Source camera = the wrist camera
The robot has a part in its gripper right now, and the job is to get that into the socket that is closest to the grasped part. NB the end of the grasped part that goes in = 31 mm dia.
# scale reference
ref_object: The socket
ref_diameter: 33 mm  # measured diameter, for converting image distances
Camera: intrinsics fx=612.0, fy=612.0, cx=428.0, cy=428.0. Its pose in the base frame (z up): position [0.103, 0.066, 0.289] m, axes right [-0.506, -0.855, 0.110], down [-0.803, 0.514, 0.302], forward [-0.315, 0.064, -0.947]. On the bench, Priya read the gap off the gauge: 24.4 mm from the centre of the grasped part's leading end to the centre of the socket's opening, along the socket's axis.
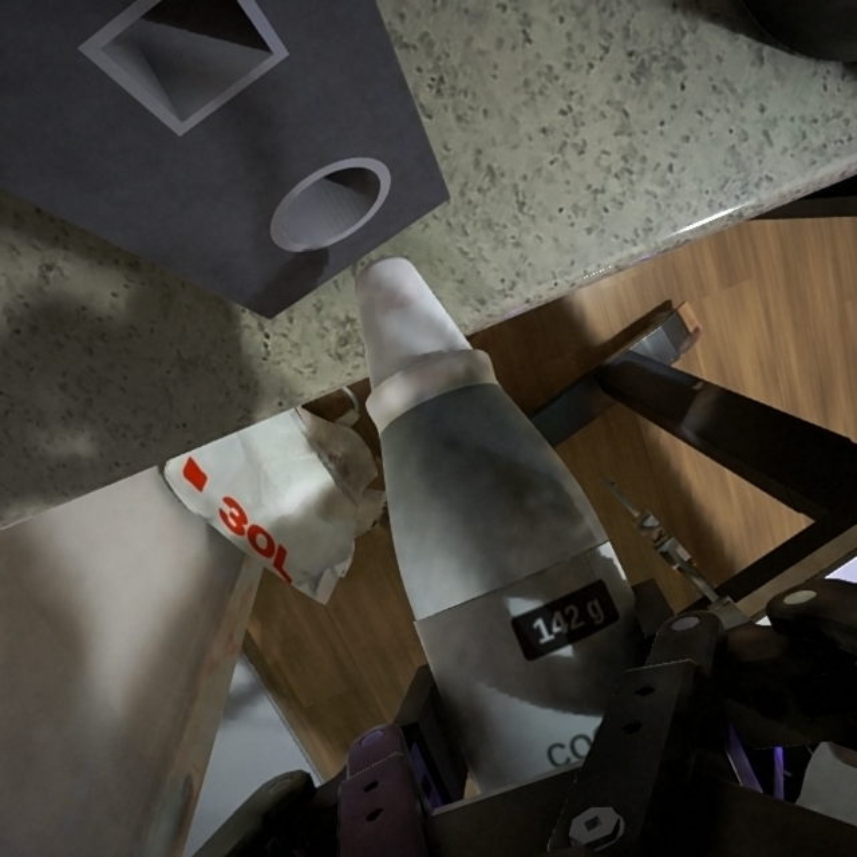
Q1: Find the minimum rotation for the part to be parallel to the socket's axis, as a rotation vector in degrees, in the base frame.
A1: [3, -7, 7]
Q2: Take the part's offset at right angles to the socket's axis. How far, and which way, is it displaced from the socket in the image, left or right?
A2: 2.9 mm right
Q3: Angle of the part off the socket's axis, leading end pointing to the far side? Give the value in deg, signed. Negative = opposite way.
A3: 7.0
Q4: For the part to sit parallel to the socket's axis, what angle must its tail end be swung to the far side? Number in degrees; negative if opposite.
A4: 7.0
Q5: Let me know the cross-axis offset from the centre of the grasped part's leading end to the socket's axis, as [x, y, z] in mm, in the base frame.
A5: [0.0, 2.9, 0.1]
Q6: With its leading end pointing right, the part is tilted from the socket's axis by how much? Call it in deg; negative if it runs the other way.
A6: 7.6
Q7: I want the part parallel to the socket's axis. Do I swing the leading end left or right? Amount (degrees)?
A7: left, 7.6 degrees
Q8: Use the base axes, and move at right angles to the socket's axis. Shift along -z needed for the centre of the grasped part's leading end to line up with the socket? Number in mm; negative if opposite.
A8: -0.1
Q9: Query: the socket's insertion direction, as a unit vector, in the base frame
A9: [0.90, 0.00, -0.44]
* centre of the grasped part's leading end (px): (380,270)
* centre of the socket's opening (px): (332,208)
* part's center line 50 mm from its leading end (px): (444,423)
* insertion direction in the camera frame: [-0.50, -0.85, 0.14]
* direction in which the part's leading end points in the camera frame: [-0.37, -0.90, 0.25]
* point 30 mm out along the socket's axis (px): (381,291)
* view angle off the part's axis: 60.6 degrees
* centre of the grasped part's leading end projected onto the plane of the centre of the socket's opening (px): (340,203)
